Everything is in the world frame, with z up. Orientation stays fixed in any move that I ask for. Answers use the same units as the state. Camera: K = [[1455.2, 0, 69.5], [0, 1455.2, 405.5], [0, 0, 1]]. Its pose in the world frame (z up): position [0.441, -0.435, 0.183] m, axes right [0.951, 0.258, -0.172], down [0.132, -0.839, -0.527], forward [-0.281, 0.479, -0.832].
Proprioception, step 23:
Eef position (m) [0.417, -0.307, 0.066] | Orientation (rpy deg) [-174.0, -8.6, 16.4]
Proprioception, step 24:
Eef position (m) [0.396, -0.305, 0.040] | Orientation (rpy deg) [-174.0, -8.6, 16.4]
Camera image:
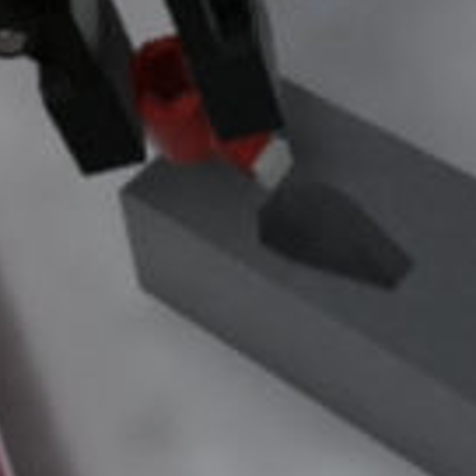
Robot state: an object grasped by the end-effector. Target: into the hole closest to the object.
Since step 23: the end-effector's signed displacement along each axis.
[-0.021, 0.002, -0.026]
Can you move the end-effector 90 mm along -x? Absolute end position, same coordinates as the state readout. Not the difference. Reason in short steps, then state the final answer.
Now at [0.396, -0.305, 0.040]
Move by [-0.090, 0.000, 0.000]
x: 0.396 - 0.090 = 0.306
y: -0.305 + 0.000 = -0.305
z: 0.040 + 0.000 = 0.040
Final answer: [0.306, -0.305, 0.040]
